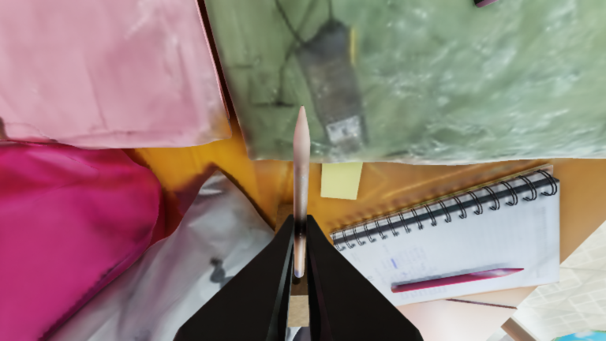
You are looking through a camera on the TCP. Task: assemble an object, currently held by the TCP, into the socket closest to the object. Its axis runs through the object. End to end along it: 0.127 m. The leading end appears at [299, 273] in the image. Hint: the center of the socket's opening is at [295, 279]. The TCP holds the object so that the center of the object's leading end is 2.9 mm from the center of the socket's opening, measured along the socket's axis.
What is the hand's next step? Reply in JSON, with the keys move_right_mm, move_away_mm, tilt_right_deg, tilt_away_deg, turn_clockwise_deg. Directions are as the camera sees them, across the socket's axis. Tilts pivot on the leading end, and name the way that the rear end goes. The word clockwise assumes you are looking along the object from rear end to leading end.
{"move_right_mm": -2.3, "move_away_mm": -2.6, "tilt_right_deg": 0, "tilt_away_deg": 6, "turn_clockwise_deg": 0}
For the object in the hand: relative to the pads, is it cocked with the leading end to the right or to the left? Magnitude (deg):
0°
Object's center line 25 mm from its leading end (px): [299, 255]
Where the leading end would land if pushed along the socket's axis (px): [299, 276]
